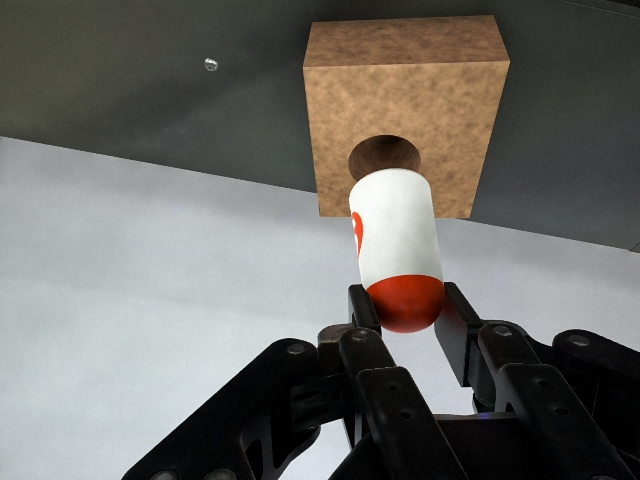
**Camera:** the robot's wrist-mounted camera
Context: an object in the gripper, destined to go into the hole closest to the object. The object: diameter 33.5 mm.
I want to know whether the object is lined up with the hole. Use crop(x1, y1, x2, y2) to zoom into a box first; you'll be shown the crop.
crop(200, 70, 570, 440)
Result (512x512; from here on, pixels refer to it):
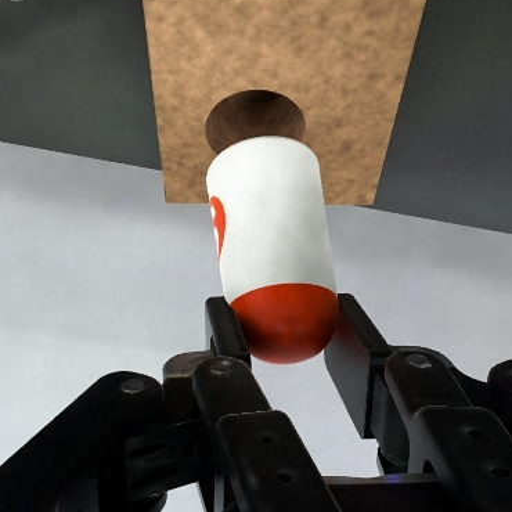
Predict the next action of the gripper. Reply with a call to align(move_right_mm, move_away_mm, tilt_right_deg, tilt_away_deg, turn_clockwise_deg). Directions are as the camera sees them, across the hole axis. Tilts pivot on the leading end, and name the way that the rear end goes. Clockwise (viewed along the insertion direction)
align(-1.8, 9.5, -6, -9, 0)
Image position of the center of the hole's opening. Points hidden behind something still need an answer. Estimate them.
[254, 130]
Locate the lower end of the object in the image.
[261, 168]
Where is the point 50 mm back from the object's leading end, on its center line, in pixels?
[283, 320]
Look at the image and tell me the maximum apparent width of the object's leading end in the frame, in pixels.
109 px
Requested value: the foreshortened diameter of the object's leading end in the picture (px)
65 px
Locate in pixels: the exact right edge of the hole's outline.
[305, 128]
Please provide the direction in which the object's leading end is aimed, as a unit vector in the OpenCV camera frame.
[-0.04, -0.85, 0.52]
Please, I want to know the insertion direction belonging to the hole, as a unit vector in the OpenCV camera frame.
[0.09, -0.77, 0.64]
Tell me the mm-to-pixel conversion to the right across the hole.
2.9
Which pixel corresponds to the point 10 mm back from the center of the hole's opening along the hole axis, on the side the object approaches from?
[254, 150]
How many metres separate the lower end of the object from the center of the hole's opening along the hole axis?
0.029 m
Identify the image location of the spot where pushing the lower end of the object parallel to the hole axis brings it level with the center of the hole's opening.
[259, 108]
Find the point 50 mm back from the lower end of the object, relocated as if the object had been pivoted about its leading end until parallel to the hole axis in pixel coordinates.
[263, 306]
